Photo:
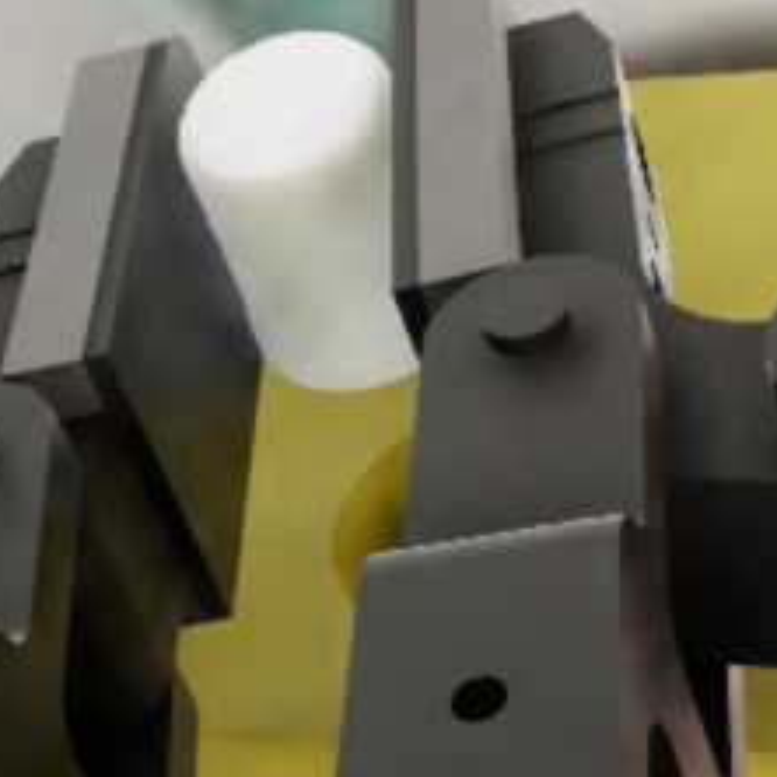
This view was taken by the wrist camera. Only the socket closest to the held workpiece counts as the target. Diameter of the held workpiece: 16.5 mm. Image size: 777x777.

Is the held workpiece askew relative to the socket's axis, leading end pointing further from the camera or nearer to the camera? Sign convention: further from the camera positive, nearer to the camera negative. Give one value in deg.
3
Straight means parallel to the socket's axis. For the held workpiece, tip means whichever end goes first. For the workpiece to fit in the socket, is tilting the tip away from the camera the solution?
No
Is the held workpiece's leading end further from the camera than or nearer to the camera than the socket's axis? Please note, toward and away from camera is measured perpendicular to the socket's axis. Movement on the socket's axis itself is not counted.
further
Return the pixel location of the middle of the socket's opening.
(468,517)
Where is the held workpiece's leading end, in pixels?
(369,299)
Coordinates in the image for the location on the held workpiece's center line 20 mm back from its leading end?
(277,97)
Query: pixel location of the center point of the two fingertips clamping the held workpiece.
(328,171)
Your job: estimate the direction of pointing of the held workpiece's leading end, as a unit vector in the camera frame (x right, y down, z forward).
[0.28, 0.68, 0.67]
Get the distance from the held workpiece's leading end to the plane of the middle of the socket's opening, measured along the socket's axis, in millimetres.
20.2 mm
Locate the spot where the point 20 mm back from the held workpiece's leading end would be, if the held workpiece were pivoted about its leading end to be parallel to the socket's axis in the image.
(271,87)
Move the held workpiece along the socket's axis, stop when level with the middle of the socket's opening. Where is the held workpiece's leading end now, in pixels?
(456,484)
